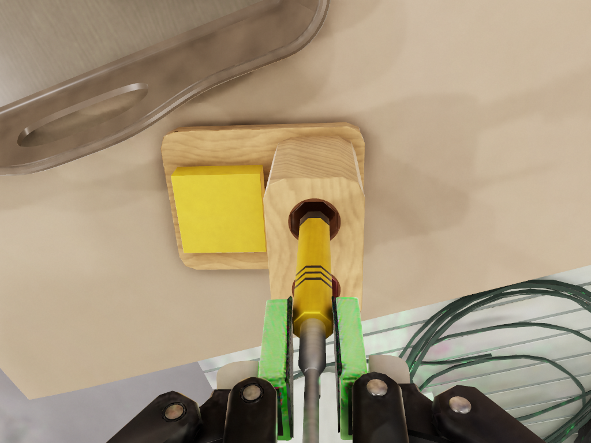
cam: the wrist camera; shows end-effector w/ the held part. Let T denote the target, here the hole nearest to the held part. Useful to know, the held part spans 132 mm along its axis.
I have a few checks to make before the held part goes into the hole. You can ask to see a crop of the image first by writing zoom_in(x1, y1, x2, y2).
zoom_in(240, 170, 360, 290)
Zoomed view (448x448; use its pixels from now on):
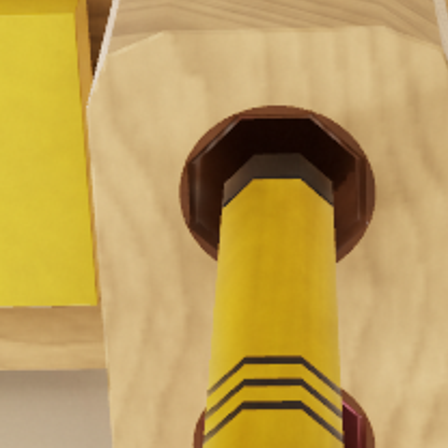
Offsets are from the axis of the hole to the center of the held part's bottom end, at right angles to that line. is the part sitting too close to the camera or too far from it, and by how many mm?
too close to the camera, 1.5 mm
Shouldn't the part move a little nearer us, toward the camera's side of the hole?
No
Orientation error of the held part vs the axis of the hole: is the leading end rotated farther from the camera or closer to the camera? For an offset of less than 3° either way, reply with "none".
none
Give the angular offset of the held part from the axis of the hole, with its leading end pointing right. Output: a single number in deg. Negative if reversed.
0
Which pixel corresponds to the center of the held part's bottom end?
(278, 199)
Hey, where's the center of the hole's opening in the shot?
(277, 194)
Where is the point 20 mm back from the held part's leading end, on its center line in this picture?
(277, 278)
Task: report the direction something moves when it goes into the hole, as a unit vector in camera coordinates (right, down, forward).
[0.04, -0.45, 0.89]
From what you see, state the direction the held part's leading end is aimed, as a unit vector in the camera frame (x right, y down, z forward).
[0.04, -0.44, 0.90]
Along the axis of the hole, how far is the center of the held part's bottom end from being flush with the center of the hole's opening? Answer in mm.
4.0 mm
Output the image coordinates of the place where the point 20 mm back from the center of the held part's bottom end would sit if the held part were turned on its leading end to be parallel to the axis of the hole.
(277, 280)
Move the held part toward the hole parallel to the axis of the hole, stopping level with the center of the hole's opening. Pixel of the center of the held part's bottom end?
(278, 184)
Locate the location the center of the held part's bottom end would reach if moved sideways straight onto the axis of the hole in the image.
(277, 209)
